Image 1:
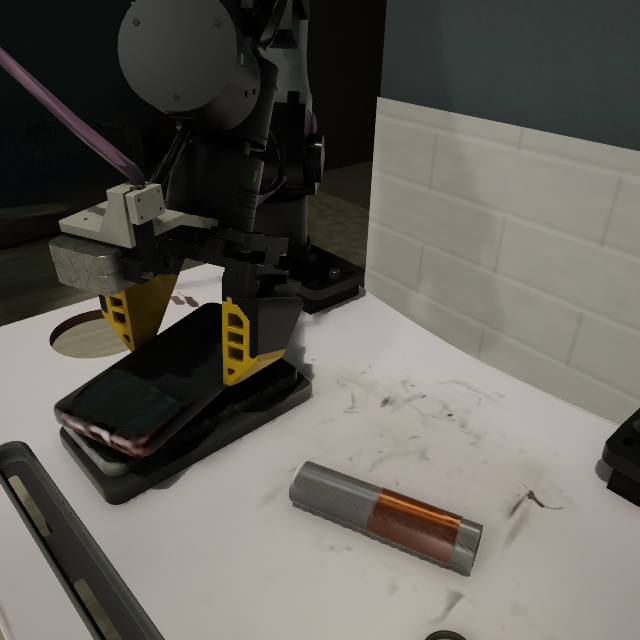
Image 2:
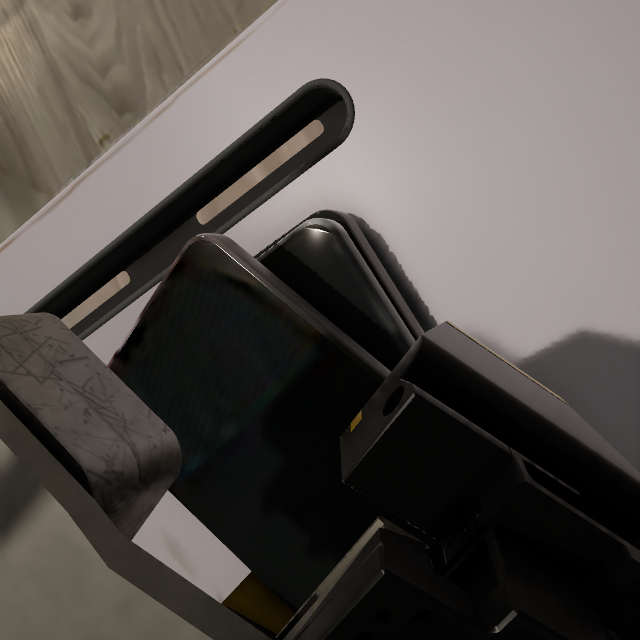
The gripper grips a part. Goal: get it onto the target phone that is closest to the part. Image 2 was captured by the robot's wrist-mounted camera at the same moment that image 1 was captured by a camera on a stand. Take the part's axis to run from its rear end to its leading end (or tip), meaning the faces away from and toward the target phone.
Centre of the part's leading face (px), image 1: (183, 372)
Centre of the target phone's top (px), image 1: (186, 389)
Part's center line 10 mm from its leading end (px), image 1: (181, 359)
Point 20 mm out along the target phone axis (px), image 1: (183, 365)
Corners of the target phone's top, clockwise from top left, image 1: (56, 412), (242, 332), (301, 369), (107, 470)
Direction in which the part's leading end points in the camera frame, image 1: [-0.02, 0.87, 0.49]
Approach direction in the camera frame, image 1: [-0.02, 0.86, 0.50]
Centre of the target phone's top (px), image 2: (360, 471)
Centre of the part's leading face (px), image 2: (342, 485)
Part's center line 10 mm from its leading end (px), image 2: (331, 496)
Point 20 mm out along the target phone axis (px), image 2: (338, 492)
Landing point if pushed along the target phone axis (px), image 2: (359, 469)
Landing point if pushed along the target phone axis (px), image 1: (185, 390)
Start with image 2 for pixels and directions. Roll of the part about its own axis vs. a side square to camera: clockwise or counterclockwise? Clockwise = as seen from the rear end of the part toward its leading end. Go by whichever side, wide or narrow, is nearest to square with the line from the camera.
Counterclockwise
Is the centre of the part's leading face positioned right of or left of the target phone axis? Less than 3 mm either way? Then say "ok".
ok
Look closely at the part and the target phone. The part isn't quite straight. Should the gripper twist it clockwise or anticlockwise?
clockwise
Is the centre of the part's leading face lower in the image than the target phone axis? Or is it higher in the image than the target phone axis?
Higher
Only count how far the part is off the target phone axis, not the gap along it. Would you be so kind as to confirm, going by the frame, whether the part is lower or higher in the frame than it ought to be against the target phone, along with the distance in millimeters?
Higher, 0.6 mm
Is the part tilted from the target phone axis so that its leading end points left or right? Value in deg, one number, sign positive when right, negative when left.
-1
